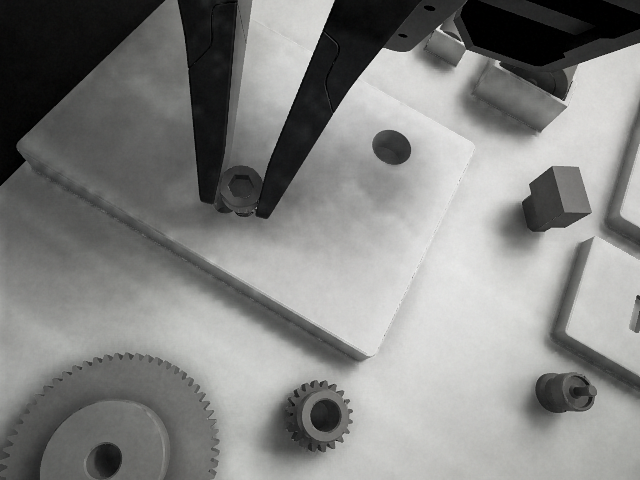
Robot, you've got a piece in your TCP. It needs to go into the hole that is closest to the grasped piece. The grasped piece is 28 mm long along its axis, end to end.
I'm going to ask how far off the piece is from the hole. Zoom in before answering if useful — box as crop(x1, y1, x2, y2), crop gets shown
crop(190, 150, 310, 270)
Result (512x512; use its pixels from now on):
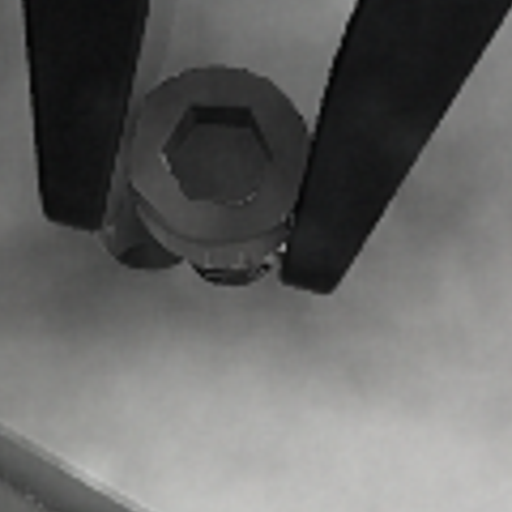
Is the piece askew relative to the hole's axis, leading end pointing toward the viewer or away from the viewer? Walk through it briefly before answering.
Leading end at x=233, y=239
20 mm back along its center line: x=222, y=182
If it were straight, that would be at x=234, y=125
The difference has a component of 54.0 px toward the viewer
At about 12.33 px/mm, that's 54.0 / 12.33 = 4.4 mm
Its tail end leans asin(4.4 / 20) = 13° that way, so its leading end points away from the viewer
Answer: away
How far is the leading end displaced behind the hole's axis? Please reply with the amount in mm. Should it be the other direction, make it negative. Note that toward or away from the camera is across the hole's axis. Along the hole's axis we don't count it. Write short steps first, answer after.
Leading end at x=233, y=239, hole at x=150, y=221
Gap along the axis ≈ 9.4 mm
Pushed straight in, it lands at x=232, y=284
Its miss has a component of 64.9 px toward the viewer
Scale that way ≈ 10.45 px/mm
Offset = 64.9 / 10.45 = 6.2 mm
Answer: -6.2
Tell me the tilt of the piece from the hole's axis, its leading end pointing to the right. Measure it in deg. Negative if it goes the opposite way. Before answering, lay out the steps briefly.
Leading end at x=233, y=239
20 mm back along its center line: x=222, y=182
If it were straight, that would be at x=234, y=125
The difference has a component of 13.8 px to the left
At about 13.94 px/mm, that's 13.8 / 13.94 = 1.0 mm
Its tail end leans asin(1.0 / 20) = 3° that way, so its leading end points to the right
Answer: +3
